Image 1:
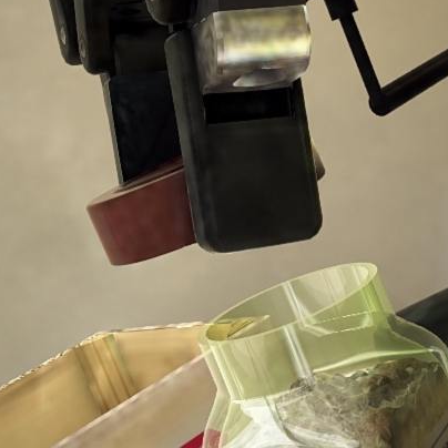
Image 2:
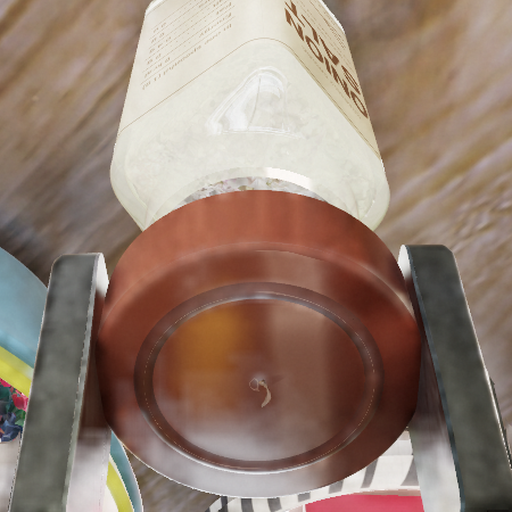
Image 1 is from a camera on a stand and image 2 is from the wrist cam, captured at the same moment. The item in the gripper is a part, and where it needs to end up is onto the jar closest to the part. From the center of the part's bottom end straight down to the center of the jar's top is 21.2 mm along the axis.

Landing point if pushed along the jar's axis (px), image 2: [252, 231]
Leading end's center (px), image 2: [256, 319]
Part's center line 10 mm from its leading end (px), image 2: [258, 370]
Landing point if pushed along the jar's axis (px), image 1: [258, 315]
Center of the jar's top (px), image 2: [253, 261]
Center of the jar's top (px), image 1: [286, 302]
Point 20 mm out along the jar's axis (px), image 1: [248, 209]
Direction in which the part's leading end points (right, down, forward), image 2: [0.01, -0.43, 0.90]
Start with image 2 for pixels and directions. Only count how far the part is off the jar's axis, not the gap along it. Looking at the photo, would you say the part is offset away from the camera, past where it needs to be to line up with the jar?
No
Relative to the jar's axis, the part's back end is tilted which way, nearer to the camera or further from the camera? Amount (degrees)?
Nearer, 1°
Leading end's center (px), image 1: [218, 216]
